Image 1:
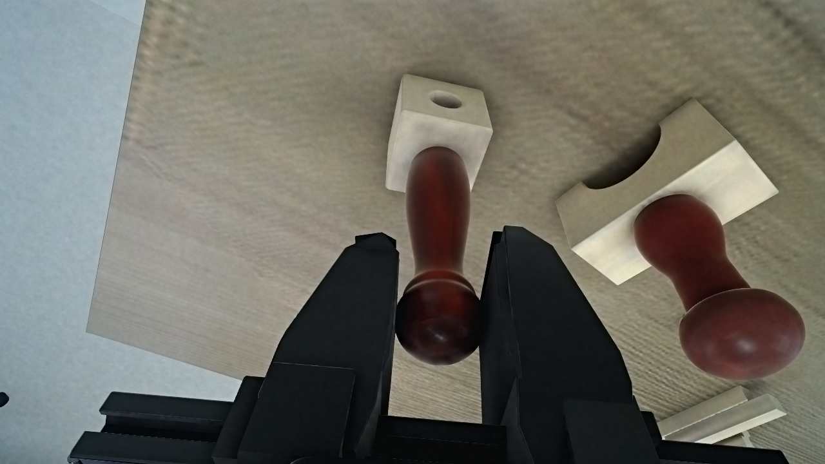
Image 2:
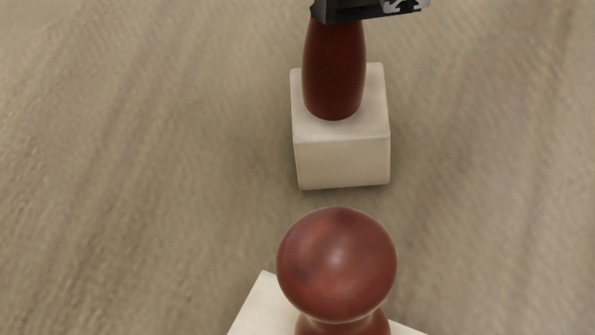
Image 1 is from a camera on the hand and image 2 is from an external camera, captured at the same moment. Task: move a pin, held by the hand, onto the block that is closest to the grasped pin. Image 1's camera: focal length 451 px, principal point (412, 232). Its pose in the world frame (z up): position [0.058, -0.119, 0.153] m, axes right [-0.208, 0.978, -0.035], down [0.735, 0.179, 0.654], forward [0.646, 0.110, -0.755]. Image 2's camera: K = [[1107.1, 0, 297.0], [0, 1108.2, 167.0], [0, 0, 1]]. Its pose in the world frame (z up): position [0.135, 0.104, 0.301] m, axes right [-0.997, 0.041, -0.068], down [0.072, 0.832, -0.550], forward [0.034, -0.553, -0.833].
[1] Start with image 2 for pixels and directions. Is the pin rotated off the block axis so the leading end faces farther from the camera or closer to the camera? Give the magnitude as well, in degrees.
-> Closer, 1°
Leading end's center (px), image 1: (437, 170)
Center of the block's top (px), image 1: (436, 162)
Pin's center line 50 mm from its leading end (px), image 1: (438, 276)
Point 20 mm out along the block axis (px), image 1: (436, 200)
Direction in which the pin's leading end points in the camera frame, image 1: [0.04, -0.60, 0.80]
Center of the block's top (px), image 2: (338, 99)
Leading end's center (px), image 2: (332, 98)
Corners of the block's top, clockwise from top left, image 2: (289, 66), (382, 59), (390, 134), (292, 141)
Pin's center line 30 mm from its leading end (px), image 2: (335, 32)
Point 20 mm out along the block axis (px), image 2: (336, 58)
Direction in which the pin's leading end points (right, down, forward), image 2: [0.00, 0.57, 0.82]
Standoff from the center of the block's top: 1.7 mm
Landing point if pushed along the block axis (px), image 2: (332, 102)
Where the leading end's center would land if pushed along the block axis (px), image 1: (437, 167)
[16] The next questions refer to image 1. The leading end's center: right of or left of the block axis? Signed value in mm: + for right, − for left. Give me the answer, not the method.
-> 0.3
